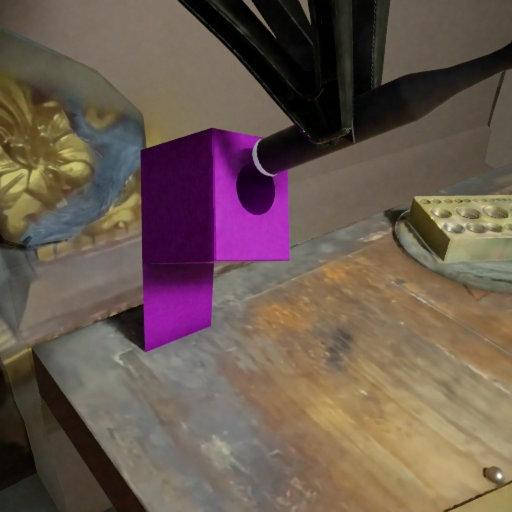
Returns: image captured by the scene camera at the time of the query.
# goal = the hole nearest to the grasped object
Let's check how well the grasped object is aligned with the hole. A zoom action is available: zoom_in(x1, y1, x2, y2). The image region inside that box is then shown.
zoom_in(180, 70, 370, 260)
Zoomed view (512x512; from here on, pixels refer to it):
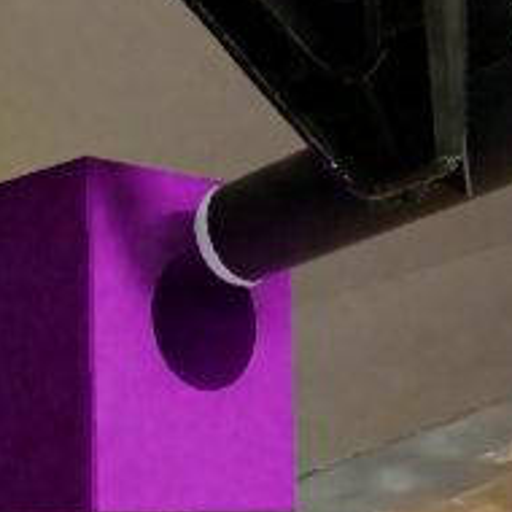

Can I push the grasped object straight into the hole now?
No. Tilt the grasped object's tail end 8 degrees down in the image and 5 degrees toward the camera, pivoting on its leading end. Move the grasped object 9 mm down in the image. Then push it straight in.

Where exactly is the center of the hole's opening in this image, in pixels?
(205, 320)

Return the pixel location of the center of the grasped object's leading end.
(222, 241)

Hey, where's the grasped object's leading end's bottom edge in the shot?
(236, 287)

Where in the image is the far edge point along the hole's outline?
(255, 309)

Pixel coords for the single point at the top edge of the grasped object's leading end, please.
(208, 194)

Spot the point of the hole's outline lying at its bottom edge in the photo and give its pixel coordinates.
(219, 390)

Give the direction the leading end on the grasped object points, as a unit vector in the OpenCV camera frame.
[-0.70, 0.18, 0.69]

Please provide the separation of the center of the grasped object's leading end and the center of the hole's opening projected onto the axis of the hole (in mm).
8 mm

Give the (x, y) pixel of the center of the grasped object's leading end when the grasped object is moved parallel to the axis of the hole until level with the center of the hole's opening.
(181, 250)

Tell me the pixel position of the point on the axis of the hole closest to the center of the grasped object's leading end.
(246, 313)

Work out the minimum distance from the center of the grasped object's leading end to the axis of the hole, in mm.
10 mm
